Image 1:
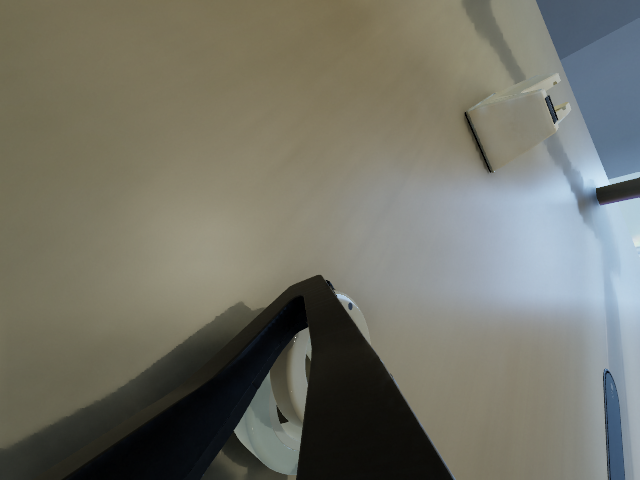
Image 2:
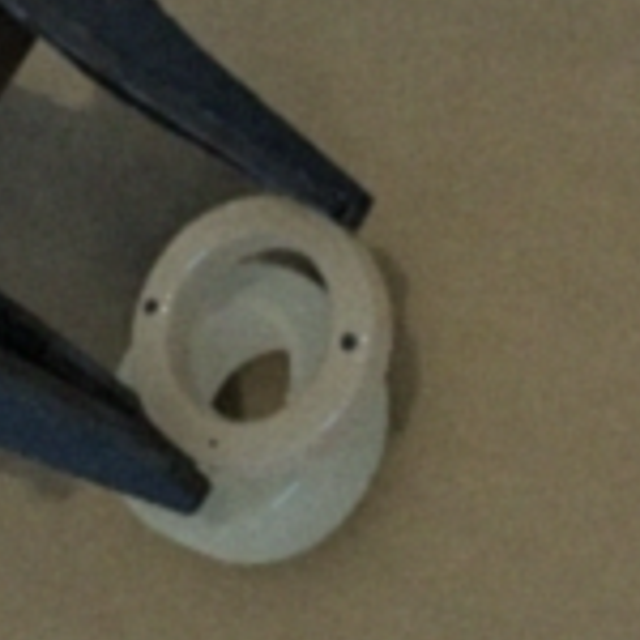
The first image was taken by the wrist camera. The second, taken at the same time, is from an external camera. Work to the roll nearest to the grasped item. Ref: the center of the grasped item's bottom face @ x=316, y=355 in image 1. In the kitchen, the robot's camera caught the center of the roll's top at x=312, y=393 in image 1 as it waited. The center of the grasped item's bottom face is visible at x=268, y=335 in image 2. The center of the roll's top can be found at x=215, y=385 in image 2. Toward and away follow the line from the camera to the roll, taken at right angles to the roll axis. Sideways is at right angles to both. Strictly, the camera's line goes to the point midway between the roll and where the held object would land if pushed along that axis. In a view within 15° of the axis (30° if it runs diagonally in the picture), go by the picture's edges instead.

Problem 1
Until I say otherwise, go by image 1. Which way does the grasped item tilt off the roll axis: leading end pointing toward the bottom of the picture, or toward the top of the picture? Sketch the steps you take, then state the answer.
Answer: Leading end at x=316, y=355
10 mm back along its center line: x=342, y=358
If it were straight, that would be at x=337, y=359
The difference has a component of 2.7 px toward the top of the picture
At about 3.75 px/mm, that's 2.7 / 3.75 = 0.7 mm
Its rear end leans asin(0.7 / 10) = 4° that way, so its leading end points toward the bottom of the picture
Answer: down
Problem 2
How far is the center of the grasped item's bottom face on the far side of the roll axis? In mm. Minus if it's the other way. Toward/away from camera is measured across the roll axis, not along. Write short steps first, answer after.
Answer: Image 1: leading end at x=316, y=355, roll at x=312, y=393
Image 2: leading end at x=268, y=335, roll at x=215, y=385
Let g be the gap along the axis, d the offset away from image 1's camera, and s the offset downward in image 1
s ≈ -10.9 mm
In image 1 it looks -2.3 mm out along the axis: 0.62 g + 0.78 d + 0.07 s = -2.3
In image 2 it looks -2.4 mm out along the axis: 0.63 g - 0.32 d + 0.7 s = -2.4
Solving: g = 5.2 mm, d = -6.1 mm
Answer: -6.1
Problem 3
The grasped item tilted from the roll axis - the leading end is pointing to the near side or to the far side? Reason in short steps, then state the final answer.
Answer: If it were straight, the grasped item would be seen about 37° from end-on
It's seen about 49° from end-on
Its rear end leans 49 - 37 = 12° to the far side, so its leading end points to the near side
Answer: near side
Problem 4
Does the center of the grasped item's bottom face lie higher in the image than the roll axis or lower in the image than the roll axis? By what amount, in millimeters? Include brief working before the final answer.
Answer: Leading end at x=316, y=355, roll at x=312, y=393
Gap along the axis ≈ 5.2 mm
Pushed straight on, it lands at x=307, y=353
Its miss has a component of 37.4 px toward the top of the picture
Scale that way ≈ 3.42 px/mm
Offset = 37.4 / 3.42 = 10.9 mm
Answer: higher, 10.9 mm
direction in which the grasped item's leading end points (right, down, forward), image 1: [-0.76, 0.16, 0.64]
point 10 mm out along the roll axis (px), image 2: x=180, y=359
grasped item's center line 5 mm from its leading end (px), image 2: x=253, y=328
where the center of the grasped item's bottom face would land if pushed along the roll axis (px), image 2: x=285, y=349
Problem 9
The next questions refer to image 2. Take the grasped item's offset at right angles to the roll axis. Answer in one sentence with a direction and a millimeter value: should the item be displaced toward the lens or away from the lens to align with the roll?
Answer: It should be displaced 6.7 mm away from the lens.
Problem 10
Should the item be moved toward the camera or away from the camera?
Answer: away from the camera
